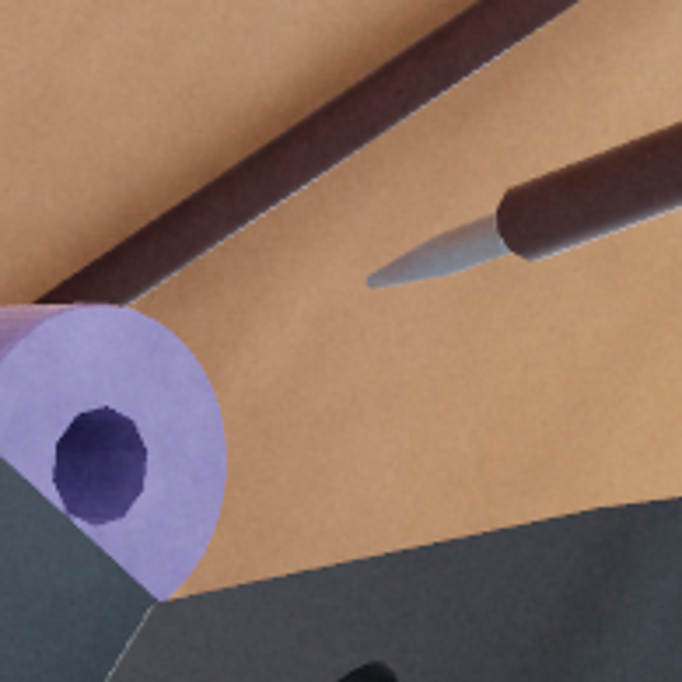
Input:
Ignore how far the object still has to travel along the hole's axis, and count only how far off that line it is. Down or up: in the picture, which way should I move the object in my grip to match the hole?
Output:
down
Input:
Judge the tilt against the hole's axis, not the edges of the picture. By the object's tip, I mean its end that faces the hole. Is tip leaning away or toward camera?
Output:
toward
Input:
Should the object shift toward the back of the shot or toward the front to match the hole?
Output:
Toward the front
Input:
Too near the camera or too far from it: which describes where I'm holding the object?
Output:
Too far from it.
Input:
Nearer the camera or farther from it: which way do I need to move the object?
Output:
Nearer the camera.
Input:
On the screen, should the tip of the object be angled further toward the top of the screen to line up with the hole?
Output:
Yes
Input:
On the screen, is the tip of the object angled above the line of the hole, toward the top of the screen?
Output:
No
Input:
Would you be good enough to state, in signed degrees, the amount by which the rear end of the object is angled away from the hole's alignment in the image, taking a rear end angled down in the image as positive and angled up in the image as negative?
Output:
-13°
